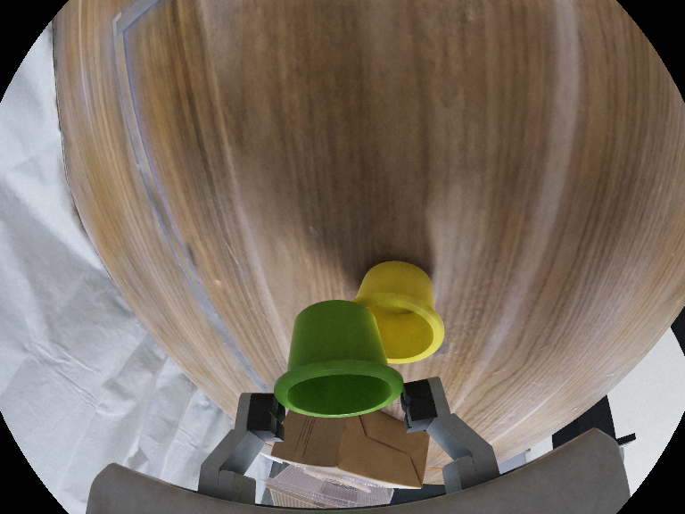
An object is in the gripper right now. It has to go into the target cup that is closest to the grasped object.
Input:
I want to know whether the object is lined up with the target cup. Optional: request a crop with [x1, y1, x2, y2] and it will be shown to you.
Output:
[190, 170, 490, 470]
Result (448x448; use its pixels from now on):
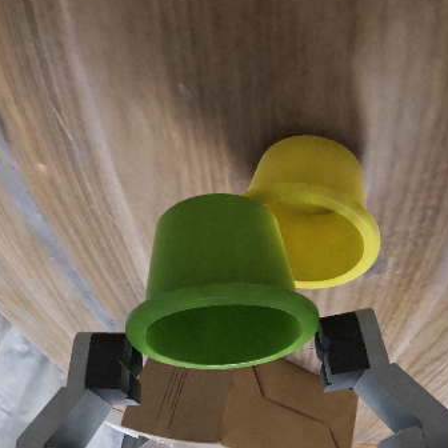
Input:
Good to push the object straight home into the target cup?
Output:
Not yet. Tilt the object's rear end 19 degrees left and 3 degrees away from the camera, pivoting on its leading end. Move the object 26.8 mm right and 5.5 mm away from the camera. Then push it straight in.
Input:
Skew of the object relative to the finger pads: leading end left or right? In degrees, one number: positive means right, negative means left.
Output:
-1
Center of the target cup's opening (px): [298, 247]
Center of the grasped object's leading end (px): [216, 235]
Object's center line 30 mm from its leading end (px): [222, 319]
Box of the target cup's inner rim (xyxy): [235, 202, 364, 282]
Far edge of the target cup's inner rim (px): [284, 280]
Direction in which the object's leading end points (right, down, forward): [-0.07, -0.59, 0.81]
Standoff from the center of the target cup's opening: 7.5 mm
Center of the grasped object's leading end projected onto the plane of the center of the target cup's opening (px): [223, 217]
